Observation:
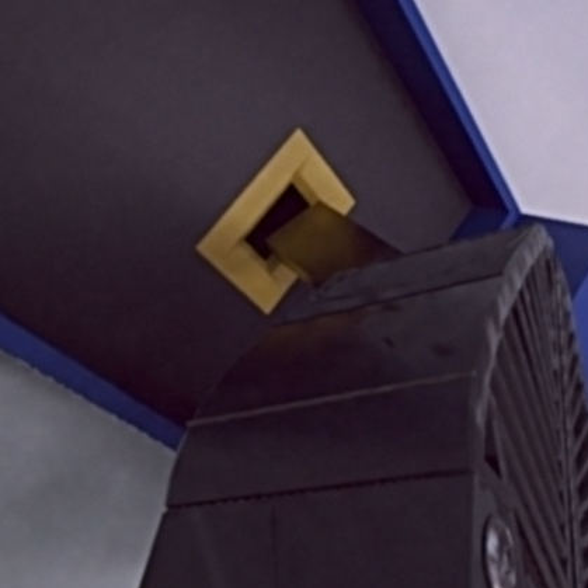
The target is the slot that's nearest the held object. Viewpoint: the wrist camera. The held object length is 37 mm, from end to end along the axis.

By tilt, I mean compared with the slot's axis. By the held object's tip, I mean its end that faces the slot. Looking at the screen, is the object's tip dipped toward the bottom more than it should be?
No
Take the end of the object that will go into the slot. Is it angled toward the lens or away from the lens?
Away from the lens
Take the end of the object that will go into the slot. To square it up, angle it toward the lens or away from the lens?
Toward the lens
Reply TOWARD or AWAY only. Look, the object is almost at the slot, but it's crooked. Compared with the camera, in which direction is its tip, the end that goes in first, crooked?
AWAY
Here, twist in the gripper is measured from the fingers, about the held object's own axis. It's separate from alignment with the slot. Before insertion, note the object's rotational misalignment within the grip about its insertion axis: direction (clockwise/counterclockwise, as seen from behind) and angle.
Clockwise, 8°
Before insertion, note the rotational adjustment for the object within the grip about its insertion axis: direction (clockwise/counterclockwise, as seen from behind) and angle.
Counterclockwise, 8°
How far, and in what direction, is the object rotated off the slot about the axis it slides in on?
9 degrees clockwise
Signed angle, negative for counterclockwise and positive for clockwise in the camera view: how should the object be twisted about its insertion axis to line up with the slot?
-9°
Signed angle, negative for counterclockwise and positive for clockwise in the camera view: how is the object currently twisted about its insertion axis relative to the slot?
9°
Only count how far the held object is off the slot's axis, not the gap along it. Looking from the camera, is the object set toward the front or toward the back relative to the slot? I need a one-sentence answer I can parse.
It is set toward the back.
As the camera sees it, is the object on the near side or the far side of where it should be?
the far side
